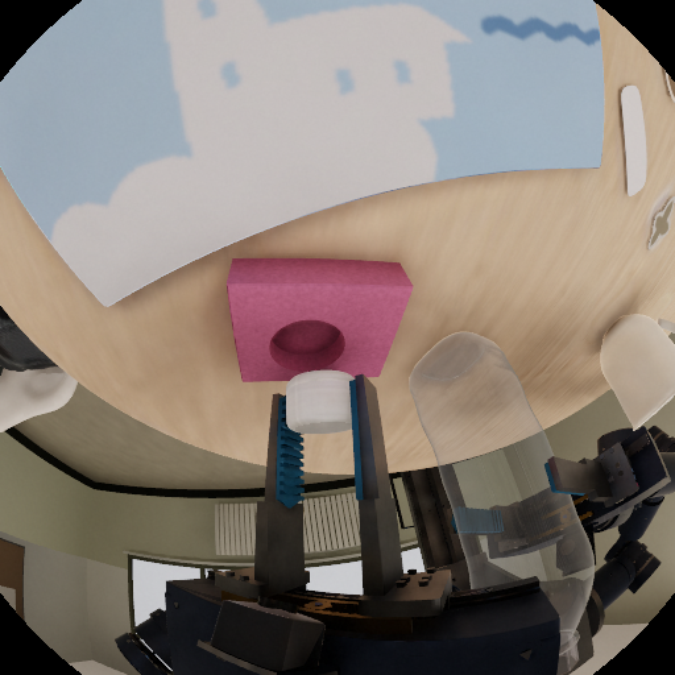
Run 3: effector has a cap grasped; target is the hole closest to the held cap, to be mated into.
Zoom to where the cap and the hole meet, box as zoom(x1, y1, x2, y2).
zoom(220, 280, 420, 480)
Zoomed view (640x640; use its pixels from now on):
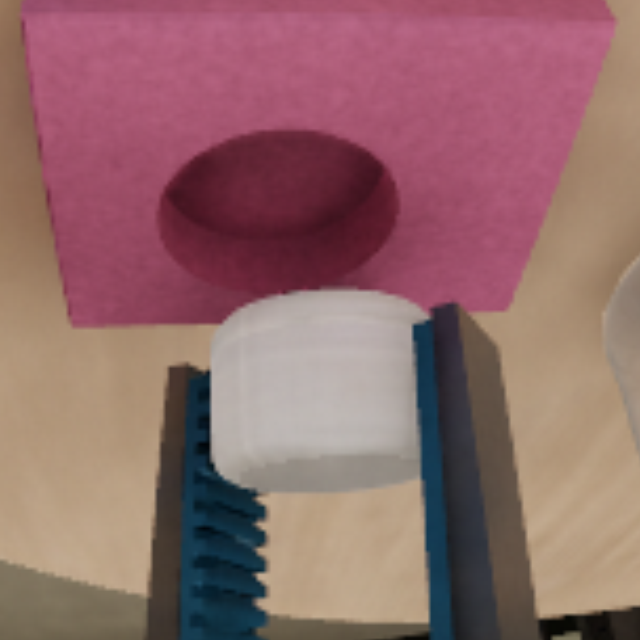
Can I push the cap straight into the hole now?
Not yet. Swing the cap's back end 4.5 deg right and 14.6 deg toward the camera, pivoting on its leading end. Move the cap 4.4 mm left and 10.5 mm toward the camera. Then slide it straight in.
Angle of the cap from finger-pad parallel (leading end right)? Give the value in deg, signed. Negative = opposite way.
0.1
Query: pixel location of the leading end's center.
(324, 327)
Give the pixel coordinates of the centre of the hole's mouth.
(279, 219)
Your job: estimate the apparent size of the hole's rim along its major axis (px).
243 px
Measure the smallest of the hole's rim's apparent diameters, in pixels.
163 px
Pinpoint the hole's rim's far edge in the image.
(290, 292)
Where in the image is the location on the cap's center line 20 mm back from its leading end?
(332, 463)
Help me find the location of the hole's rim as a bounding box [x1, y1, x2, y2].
[156, 129, 399, 293]
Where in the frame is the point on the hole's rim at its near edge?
(266, 130)
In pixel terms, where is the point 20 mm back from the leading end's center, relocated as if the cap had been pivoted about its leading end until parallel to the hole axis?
(343, 449)
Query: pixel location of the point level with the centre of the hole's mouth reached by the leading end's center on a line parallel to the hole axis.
(314, 260)
